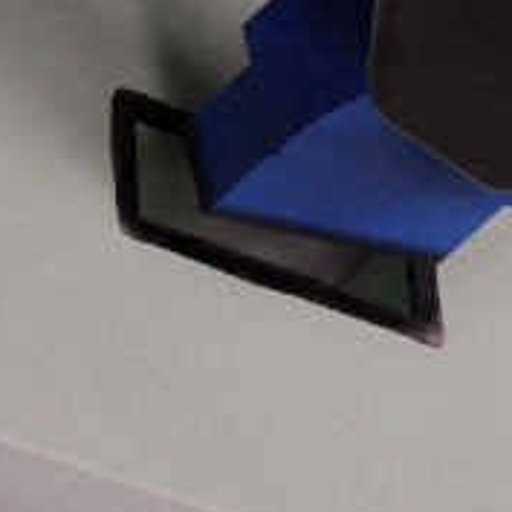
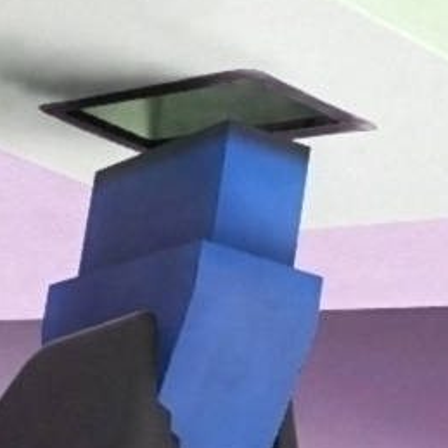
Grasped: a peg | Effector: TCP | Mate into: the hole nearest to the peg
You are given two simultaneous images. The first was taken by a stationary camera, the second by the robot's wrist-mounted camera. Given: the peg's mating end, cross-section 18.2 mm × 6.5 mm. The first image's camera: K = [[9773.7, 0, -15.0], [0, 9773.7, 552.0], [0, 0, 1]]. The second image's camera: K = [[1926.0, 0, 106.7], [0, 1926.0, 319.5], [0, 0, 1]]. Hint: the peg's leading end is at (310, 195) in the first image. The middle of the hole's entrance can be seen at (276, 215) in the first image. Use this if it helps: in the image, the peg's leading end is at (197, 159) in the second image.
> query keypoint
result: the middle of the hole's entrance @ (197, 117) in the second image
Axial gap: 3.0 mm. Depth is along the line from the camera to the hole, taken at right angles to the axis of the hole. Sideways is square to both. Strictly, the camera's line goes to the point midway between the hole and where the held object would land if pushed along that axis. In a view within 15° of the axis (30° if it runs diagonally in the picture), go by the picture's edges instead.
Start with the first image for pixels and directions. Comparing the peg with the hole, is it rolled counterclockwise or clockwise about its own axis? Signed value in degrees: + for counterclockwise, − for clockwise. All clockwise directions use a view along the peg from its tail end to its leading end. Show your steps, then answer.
Across its leading end, its midline runs from (299, 151) to (321, 240)
Matched to the hole, that would run from (308, 154) to (313, 237)
So it's rolled about 11° counterclockwise
Final answer: +11

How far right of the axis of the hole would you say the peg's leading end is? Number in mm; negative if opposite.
+0.6

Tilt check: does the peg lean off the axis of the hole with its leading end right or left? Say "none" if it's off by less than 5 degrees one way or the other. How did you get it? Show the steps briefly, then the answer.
Leading end at (310, 195)
10 mm back along its center line: (407, 108)
If it were straight, that would be at (400, 105)
The difference has a component of 7.4 px right
At about 16.63 px/mm, that's 7.4 / 16.63 = 0.4 mm
Its tail end leans asin(0.4 / 10) = 2° that way, so its leading end points left
Final answer: none
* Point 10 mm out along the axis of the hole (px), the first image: (365, 125)
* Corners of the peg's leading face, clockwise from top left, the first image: (180, 125), (416, 177), (438, 265), (202, 215)
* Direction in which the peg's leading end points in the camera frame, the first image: [-0.56, 0.50, 0.66]
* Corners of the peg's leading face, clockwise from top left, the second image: (94, 171), (229, 118), (312, 146), (170, 195)
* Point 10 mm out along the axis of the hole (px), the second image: (170, 256)
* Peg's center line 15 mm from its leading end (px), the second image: (164, 371)
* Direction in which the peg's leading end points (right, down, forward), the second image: [0.16, -0.96, 0.22]
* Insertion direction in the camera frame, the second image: [0.19, -0.96, 0.18]
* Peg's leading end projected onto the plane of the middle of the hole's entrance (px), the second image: (206, 118)
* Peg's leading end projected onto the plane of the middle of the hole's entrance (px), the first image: (283, 222)

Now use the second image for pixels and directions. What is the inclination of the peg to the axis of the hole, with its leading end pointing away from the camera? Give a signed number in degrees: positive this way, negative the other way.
+2

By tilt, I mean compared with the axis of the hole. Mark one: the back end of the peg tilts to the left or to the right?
right

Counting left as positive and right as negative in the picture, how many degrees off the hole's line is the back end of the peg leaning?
-2°

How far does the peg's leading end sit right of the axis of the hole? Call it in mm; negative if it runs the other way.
+0.6

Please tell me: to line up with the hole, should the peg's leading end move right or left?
Left
